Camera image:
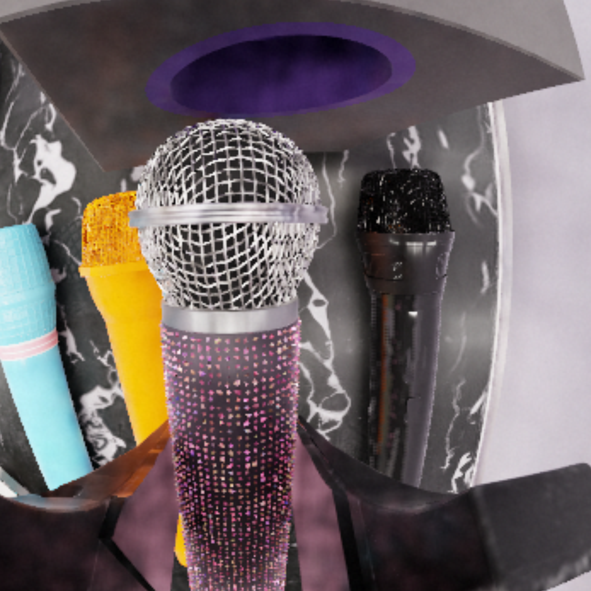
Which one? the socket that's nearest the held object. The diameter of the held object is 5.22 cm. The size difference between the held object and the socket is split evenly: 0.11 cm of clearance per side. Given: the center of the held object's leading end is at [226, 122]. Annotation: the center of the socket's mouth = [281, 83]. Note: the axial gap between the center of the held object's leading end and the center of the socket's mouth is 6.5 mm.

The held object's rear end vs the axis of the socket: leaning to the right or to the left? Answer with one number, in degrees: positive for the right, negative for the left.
-6
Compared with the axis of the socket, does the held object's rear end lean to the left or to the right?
left
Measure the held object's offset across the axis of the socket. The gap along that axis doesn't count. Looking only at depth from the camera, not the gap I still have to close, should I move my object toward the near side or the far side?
Toward the near side.
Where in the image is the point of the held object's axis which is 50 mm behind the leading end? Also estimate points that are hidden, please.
[229, 304]
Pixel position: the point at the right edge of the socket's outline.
[388, 80]
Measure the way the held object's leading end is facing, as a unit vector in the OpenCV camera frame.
[-0.01, -0.96, -0.29]
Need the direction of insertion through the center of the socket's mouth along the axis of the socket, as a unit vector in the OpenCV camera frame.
[-0.11, -0.95, -0.29]
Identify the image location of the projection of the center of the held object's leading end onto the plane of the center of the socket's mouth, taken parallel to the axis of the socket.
[224, 100]
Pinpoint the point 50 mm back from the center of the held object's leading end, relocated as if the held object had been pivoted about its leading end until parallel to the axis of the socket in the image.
[248, 303]
